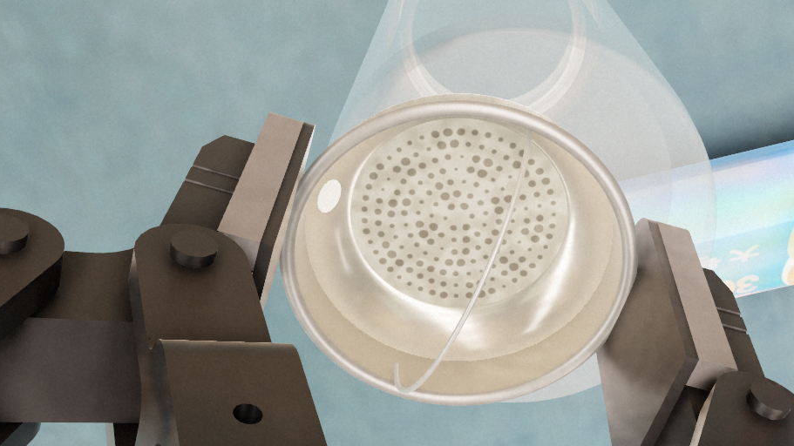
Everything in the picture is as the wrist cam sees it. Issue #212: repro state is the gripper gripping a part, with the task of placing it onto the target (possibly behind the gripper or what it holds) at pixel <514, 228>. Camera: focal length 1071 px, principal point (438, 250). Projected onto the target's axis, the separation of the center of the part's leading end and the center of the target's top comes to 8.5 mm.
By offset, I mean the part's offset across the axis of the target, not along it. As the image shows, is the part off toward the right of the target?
No

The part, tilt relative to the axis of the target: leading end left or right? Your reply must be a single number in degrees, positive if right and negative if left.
1

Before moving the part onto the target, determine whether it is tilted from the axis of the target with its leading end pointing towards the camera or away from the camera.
Towards

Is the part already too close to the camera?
Yes
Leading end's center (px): (458, 216)
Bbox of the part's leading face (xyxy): [333, 100, 584, 319]
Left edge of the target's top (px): (314, 239)
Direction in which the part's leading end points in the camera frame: [0.03, -0.52, 0.85]
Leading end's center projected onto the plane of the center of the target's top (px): (459, 198)
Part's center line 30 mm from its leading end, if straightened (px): (457, 296)
